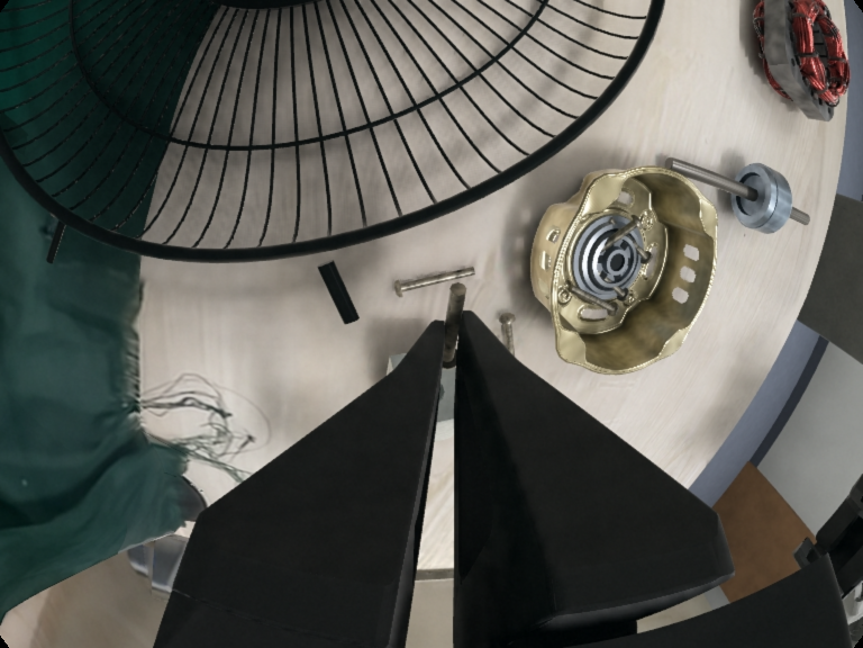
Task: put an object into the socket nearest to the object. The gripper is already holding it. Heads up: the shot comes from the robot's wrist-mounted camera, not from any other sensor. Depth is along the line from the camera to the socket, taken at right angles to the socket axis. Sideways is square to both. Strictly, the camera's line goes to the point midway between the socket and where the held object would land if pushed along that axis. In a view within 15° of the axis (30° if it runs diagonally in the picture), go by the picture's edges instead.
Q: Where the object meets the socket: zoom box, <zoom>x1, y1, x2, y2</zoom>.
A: <zoom>390, 310, 540, 460</zoom>
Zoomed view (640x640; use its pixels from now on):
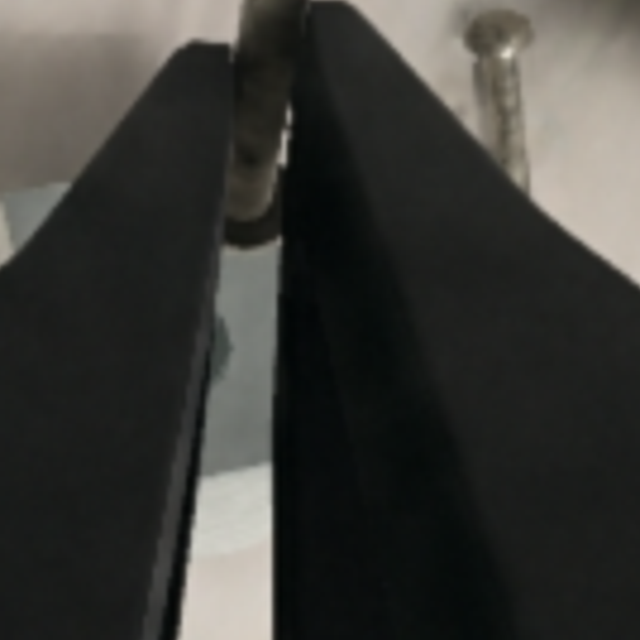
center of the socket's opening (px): (171, 345)
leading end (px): (240, 215)
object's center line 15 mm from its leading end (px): (260, 94)
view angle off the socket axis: 24°
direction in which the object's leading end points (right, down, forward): [-0.05, 0.57, 0.82]
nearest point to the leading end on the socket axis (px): (253, 178)
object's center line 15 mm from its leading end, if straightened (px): (293, 106)

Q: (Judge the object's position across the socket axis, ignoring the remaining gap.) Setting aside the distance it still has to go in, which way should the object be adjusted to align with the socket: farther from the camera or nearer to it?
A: Farther

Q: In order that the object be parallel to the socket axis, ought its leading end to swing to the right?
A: no

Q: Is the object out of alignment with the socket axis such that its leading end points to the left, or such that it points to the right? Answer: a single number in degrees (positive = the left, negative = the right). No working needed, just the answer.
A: -8
